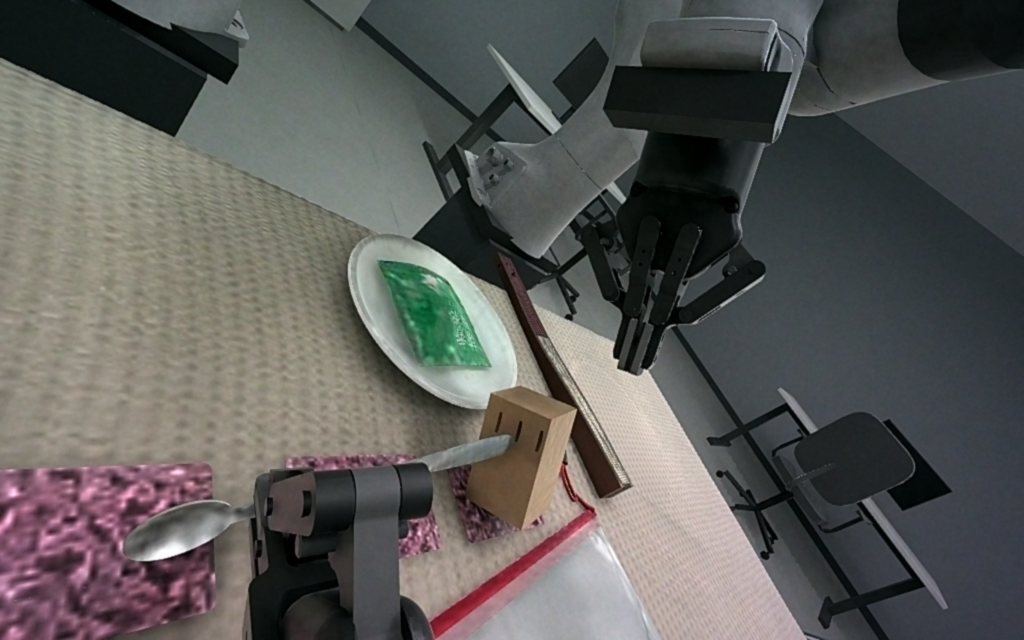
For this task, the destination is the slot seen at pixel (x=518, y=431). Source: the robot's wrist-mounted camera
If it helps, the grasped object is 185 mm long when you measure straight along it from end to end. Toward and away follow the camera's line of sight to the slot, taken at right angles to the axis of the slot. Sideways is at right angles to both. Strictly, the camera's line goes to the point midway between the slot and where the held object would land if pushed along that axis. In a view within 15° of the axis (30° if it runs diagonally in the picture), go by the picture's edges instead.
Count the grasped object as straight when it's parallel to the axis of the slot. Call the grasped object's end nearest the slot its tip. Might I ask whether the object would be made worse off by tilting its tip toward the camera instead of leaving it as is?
Yes

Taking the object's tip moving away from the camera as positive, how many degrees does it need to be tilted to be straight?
8°

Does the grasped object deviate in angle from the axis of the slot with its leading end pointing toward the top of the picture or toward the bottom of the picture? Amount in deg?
Down, 6°

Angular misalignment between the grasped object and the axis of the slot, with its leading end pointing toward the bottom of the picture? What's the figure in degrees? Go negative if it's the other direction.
+6

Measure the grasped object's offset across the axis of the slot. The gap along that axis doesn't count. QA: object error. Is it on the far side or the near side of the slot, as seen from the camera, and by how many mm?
Far side, 4.8 mm

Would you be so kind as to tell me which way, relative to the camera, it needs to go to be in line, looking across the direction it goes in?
Toward the camera

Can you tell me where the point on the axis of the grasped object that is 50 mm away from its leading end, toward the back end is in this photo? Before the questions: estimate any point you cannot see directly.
[452, 457]

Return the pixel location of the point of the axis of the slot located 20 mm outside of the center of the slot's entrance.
[502, 438]

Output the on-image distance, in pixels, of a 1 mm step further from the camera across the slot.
1.4

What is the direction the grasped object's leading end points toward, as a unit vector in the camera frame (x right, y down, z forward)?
[0.64, 0.05, 0.77]

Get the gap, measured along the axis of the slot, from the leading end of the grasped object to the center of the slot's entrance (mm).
4.2 mm

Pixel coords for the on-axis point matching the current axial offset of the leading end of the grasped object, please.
[515, 433]

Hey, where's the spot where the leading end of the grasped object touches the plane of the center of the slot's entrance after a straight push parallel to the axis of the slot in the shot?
[515, 441]

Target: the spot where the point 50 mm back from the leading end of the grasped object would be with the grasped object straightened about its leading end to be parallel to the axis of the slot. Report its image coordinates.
[464, 464]
